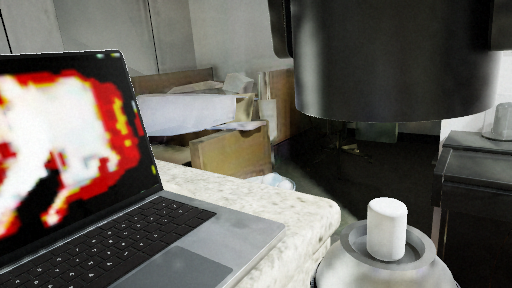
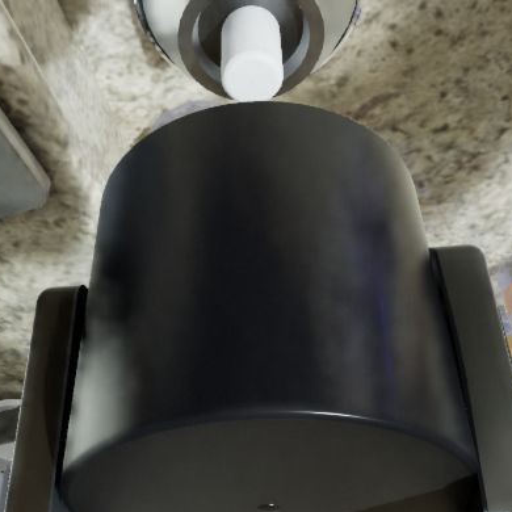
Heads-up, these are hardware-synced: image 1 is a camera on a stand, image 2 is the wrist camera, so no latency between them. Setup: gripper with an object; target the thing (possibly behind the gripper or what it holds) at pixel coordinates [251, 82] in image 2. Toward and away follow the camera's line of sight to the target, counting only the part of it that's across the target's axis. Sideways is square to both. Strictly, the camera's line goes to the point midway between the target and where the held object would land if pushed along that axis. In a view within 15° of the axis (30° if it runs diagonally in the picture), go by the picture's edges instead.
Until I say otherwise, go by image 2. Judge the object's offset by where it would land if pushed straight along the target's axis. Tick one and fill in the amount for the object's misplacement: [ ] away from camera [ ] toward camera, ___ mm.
Away from camera, 3.8 mm
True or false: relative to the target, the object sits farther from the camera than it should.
True
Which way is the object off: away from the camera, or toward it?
away
